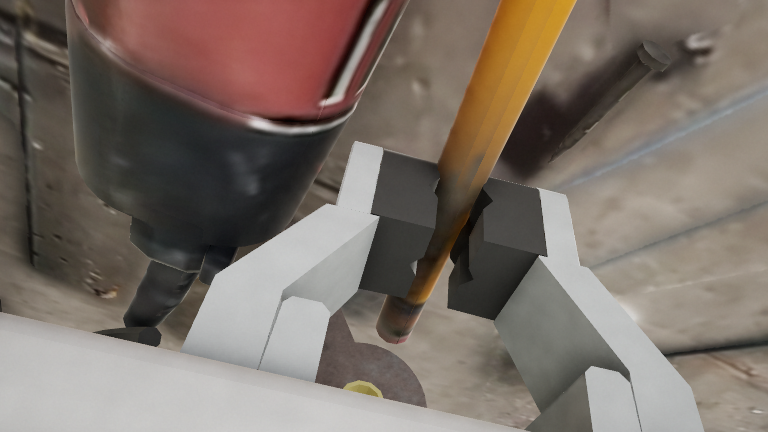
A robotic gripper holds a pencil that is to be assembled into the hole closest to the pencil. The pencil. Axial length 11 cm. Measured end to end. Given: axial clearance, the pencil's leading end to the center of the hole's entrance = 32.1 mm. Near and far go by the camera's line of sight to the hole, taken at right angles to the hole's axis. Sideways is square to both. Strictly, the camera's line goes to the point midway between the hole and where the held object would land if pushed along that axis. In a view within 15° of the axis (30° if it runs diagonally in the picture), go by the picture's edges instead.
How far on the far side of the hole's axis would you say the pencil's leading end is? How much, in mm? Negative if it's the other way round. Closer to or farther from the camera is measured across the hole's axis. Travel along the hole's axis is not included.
4.4

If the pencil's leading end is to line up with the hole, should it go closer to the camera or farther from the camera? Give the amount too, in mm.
Closer, 4.4 mm

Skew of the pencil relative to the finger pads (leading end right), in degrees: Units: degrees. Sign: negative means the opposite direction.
0
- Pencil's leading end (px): (391, 332)
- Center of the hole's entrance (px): (361, 403)
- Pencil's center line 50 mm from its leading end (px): (458, 180)
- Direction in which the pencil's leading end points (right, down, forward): [-0.21, 0.65, 0.73]
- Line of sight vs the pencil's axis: 32 deg
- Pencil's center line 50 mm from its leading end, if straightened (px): (455, 179)
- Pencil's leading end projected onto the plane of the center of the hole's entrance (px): (367, 389)
